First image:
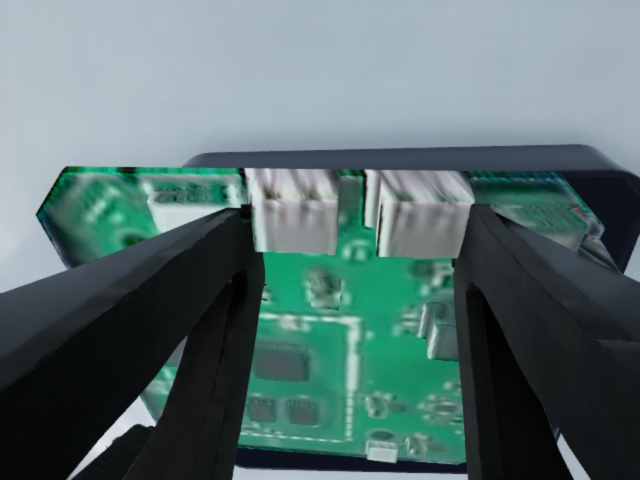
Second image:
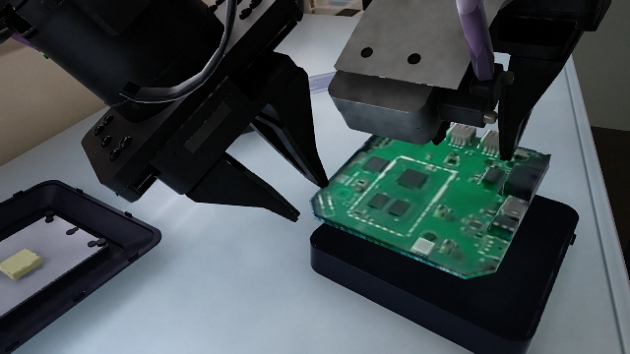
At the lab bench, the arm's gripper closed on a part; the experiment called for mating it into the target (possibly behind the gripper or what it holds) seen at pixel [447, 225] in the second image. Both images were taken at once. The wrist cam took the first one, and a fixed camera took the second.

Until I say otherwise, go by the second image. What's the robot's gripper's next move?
Swing the part's rear end 6° right and 7° away from the camera, pivoting on its leading end. Move the part 14 mm right and 19 mm towards the camera. Then guide it straight in.
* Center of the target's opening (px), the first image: [386, 358]
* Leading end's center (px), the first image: [314, 353]
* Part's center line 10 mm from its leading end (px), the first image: [309, 390]
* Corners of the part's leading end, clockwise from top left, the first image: [14, 165], [625, 172], [489, 462], [167, 437]
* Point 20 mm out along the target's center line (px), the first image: [392, 421]
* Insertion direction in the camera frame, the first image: [0.05, -0.52, 0.85]
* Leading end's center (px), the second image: [427, 184]
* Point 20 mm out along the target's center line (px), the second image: [453, 194]
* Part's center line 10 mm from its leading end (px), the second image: [428, 170]
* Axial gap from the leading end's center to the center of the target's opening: 11 mm
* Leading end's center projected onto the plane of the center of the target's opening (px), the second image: [425, 200]
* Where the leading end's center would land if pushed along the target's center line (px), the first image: [316, 322]
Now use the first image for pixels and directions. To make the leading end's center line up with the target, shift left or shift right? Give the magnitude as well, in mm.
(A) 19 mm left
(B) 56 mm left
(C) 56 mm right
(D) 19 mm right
D
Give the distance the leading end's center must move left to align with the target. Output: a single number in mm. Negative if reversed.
-19
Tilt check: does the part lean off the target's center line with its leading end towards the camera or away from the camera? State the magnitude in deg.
9° towards
